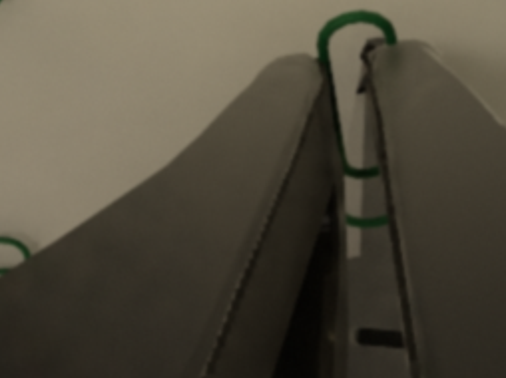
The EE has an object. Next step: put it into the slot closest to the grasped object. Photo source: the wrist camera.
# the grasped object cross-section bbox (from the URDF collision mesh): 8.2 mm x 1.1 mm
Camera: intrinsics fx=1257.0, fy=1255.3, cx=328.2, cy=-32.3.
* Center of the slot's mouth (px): (398, 339)
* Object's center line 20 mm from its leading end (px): (358, 99)
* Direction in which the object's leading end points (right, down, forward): [0.11, 0.71, 0.69]
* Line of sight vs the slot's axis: 39 degrees
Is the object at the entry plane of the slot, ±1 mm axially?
No
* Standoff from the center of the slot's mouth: 12.7 mm
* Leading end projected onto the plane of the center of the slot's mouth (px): (358, 306)
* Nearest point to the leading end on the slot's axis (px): (419, 258)
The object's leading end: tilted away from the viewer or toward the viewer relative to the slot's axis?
Away
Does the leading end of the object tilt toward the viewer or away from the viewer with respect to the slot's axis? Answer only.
Away
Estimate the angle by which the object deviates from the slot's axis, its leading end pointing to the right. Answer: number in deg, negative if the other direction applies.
11
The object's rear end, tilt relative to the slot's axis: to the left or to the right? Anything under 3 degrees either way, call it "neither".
Left
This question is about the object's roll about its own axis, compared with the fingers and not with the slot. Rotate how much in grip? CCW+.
-6°
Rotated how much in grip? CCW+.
+6°
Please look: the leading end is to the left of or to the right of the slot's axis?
Left
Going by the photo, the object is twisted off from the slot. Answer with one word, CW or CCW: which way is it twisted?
CCW
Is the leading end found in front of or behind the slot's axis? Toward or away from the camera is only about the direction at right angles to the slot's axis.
Behind
